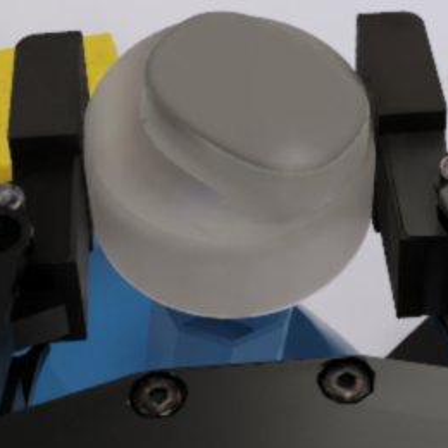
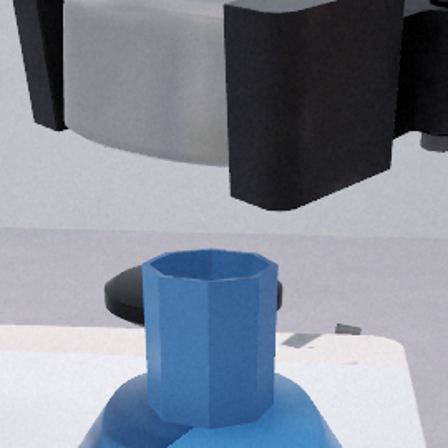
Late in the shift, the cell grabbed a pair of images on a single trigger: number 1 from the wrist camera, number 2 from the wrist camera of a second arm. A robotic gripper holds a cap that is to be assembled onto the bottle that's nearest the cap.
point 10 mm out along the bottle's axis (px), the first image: [233, 235]
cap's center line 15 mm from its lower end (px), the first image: [228, 115]
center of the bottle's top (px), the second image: [209, 264]
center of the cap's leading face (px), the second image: [202, 135]
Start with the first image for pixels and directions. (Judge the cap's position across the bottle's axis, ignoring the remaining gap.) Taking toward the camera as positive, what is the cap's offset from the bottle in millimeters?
-1.5 mm
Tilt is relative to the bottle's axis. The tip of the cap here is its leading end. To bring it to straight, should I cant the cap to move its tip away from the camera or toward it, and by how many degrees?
Tip toward the camera, 2.3°
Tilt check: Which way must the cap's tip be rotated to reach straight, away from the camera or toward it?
The tip must be rotated 2.3° toward the camera.
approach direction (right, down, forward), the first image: [-0.10, 0.74, 0.67]
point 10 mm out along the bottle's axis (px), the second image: [209, 185]
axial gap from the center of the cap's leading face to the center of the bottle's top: 16.1 mm
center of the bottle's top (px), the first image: [226, 282]
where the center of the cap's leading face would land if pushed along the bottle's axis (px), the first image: [220, 270]
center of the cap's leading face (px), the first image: [231, 194]
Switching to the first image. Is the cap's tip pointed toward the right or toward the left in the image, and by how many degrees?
Toward the right, 6.4°
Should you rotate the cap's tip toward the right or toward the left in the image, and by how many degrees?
Toward the left, 6.4°
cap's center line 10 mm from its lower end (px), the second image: [209, 44]
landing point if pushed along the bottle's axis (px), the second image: [203, 267]
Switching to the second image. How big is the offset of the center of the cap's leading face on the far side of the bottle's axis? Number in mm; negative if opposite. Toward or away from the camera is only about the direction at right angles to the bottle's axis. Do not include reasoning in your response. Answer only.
-1.6
